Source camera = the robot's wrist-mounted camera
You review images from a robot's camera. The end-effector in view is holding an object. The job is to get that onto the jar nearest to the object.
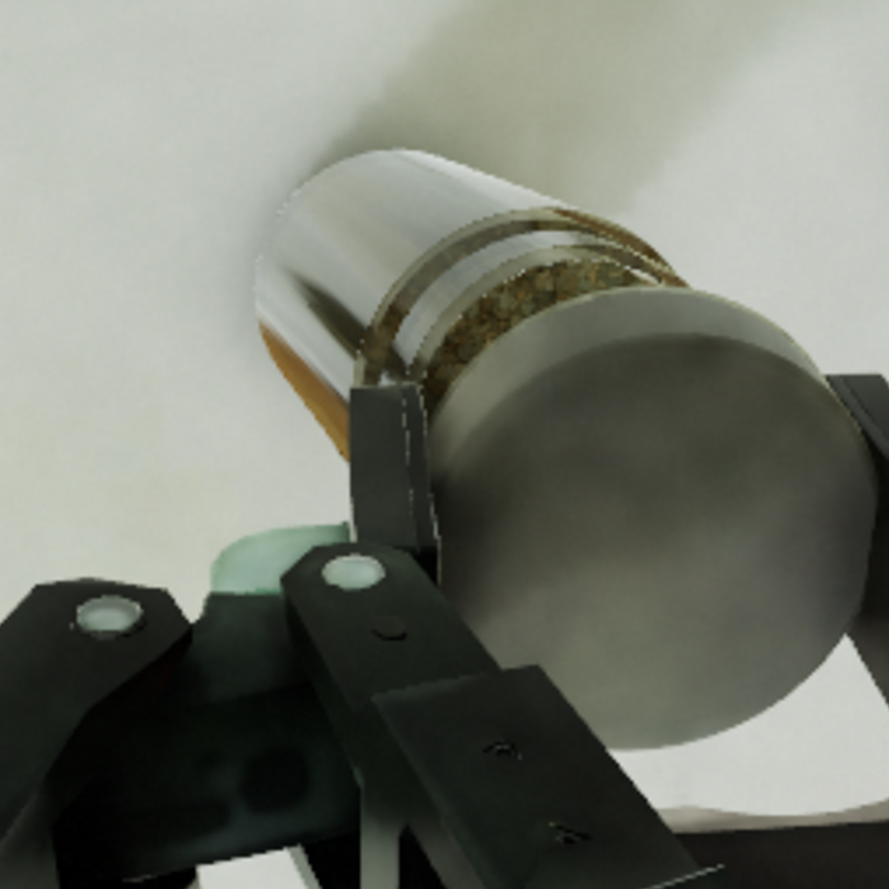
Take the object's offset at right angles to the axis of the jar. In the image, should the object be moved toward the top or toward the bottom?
Top

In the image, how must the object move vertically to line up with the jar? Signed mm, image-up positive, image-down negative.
+4 mm

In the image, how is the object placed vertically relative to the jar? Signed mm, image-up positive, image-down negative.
-4 mm

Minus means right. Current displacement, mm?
-2 mm

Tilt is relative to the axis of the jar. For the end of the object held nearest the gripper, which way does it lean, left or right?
left

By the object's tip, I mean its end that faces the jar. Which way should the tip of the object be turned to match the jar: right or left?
Left

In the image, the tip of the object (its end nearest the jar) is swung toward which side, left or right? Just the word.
right

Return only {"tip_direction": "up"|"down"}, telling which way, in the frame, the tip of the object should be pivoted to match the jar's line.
{"tip_direction": "down"}

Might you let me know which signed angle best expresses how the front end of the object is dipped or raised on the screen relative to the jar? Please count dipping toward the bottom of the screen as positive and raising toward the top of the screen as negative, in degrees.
-8.6°
